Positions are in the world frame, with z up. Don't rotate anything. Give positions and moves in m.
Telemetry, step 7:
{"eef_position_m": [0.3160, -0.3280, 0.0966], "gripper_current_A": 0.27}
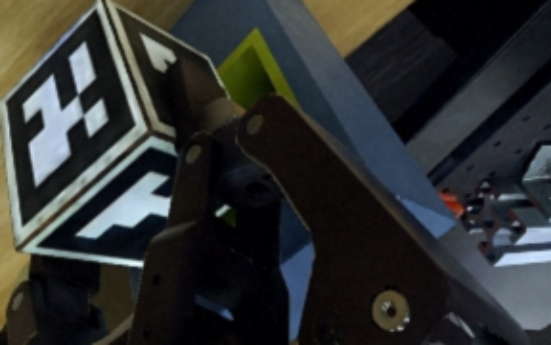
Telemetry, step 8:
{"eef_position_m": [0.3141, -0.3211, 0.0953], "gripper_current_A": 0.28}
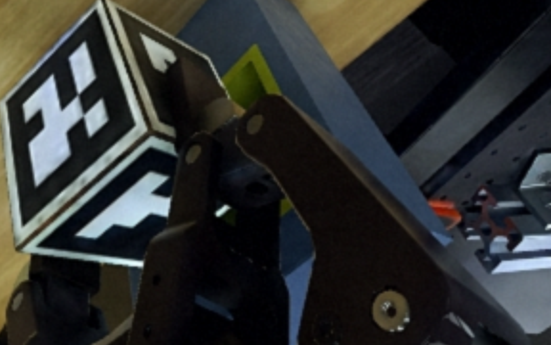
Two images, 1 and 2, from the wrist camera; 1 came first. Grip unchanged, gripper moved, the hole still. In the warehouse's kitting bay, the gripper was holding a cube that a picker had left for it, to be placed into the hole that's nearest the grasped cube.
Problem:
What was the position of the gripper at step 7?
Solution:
[0.3160, -0.3280, 0.0966]
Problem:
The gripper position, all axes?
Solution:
[0.3141, -0.3211, 0.0953]
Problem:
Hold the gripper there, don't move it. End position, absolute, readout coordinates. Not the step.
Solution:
[0.3141, -0.3211, 0.0953]
